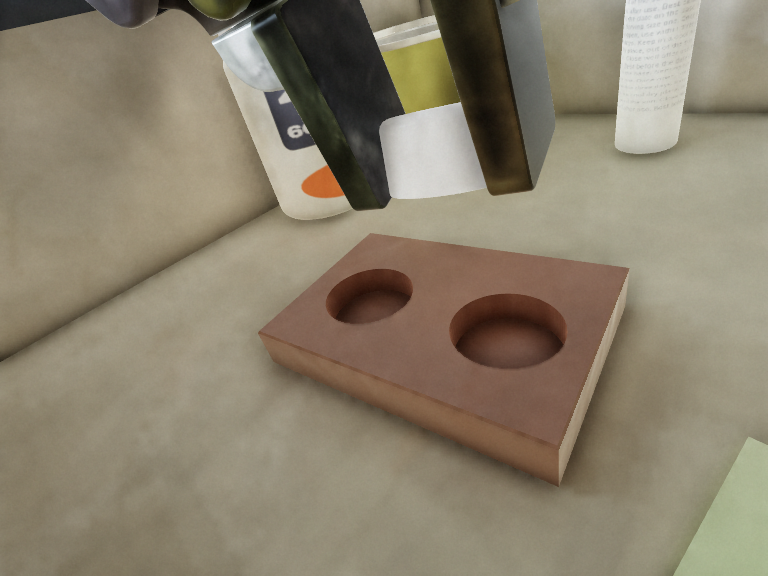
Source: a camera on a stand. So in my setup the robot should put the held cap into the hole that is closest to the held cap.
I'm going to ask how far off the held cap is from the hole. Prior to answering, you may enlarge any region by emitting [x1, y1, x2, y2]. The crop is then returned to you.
[270, 0, 680, 410]
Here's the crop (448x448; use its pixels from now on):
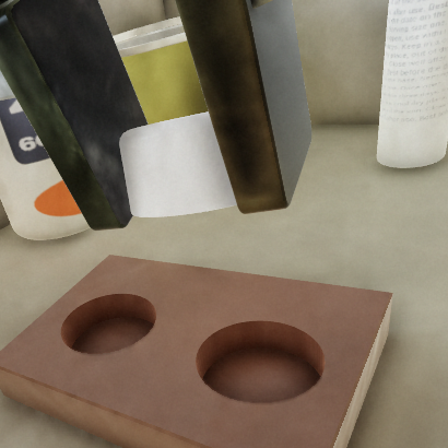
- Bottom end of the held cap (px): (198, 202)
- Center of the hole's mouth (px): (257, 357)
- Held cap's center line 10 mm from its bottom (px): (191, 143)
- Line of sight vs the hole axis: 47°
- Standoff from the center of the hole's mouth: 35.5 mm
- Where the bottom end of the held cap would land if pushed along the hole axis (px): (221, 350)
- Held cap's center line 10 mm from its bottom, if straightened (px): (190, 145)
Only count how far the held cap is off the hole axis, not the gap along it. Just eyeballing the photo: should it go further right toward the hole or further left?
It should go further right.
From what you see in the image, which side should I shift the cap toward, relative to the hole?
The right
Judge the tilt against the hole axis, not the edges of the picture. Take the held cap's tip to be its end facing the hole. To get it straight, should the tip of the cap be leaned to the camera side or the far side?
Lean it 15° to the far side.
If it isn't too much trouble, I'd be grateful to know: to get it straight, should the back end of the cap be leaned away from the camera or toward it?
Toward
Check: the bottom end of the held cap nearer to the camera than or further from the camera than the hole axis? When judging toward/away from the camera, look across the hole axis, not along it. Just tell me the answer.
Further
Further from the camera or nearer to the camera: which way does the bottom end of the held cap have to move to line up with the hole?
Nearer
